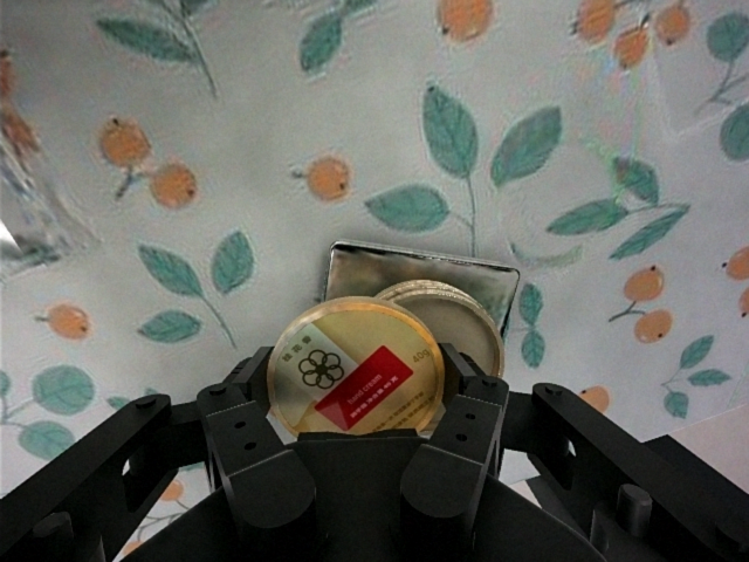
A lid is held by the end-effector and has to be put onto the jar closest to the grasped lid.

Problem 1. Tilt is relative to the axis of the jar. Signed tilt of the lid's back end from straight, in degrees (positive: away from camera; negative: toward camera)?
+3.0°
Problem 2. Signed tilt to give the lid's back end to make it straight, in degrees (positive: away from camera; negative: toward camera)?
-3.0°
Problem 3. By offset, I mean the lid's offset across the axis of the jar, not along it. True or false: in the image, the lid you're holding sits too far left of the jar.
True
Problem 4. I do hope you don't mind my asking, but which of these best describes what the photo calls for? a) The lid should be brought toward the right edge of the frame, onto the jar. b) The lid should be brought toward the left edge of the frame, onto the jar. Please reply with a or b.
a
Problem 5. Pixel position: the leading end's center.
[357, 376]
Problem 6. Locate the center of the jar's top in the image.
[427, 368]
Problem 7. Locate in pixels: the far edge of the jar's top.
[439, 434]
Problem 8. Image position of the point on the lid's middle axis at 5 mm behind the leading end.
[357, 383]
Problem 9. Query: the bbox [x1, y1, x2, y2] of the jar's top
[348, 293, 504, 436]
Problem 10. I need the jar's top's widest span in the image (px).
159
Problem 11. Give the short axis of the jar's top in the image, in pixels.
140
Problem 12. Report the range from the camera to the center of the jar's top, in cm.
14.8 cm
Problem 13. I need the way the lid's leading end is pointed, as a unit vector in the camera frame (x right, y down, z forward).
[-0.06, -0.29, 0.95]
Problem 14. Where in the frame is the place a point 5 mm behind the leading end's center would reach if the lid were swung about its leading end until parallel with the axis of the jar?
[357, 382]
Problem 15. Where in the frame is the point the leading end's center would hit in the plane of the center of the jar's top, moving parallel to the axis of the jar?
[357, 372]
